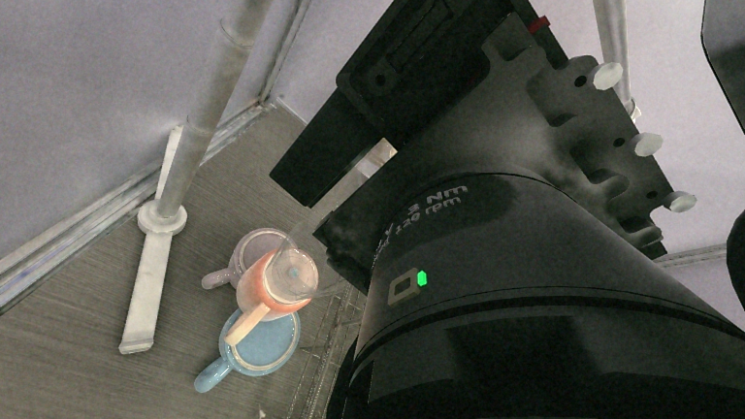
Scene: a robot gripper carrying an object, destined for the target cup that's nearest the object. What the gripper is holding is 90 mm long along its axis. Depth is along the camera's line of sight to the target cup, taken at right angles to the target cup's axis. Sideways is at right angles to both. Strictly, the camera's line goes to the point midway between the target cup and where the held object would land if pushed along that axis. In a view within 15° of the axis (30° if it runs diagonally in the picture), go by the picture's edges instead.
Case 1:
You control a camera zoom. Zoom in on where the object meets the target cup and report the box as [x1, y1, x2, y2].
[240, 160, 410, 330]
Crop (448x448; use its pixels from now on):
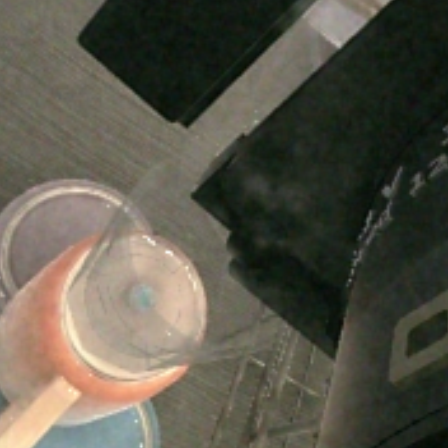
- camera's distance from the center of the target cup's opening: 25.3 cm
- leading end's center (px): (259, 199)
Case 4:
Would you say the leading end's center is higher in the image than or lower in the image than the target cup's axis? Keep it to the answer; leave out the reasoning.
higher
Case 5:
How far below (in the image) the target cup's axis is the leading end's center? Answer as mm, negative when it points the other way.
-7.5
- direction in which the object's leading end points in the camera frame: [-0.62, 0.39, 0.68]
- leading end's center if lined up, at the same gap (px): (270, 217)
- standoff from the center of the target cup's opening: 32.1 mm
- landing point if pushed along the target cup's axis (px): (216, 228)
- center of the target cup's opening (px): (226, 244)
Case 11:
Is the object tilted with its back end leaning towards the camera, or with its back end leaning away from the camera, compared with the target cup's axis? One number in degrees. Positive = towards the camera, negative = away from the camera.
1.4
